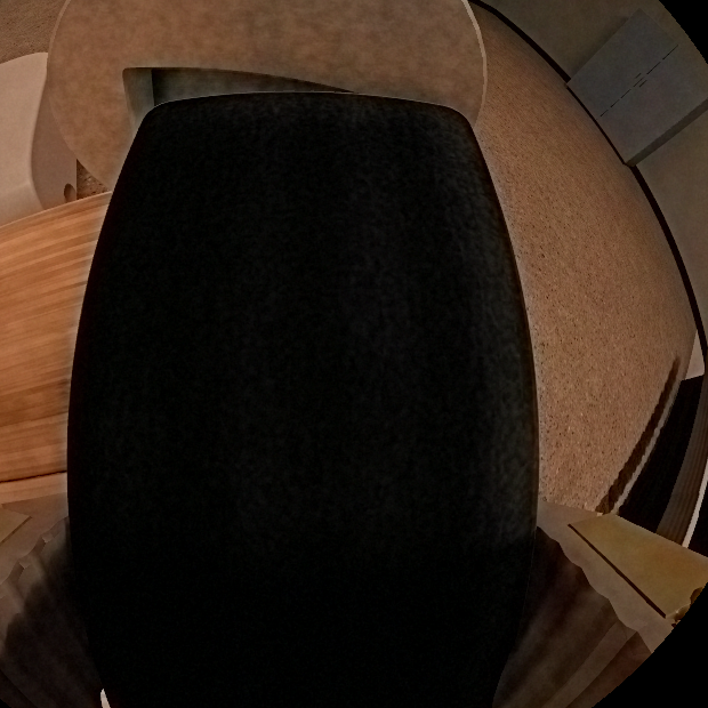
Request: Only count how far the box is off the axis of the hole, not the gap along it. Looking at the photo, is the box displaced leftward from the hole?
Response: No
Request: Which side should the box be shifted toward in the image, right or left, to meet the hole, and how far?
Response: Left, 10 mm
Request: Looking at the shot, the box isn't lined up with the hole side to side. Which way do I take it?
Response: Left
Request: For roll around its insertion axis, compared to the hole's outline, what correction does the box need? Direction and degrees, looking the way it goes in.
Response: Clockwise 14°
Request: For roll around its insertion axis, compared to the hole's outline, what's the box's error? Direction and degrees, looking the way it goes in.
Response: Counterclockwise 14°
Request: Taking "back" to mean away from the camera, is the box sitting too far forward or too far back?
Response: too far forward
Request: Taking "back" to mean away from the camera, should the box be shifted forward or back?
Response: back
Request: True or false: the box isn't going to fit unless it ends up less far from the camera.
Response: False
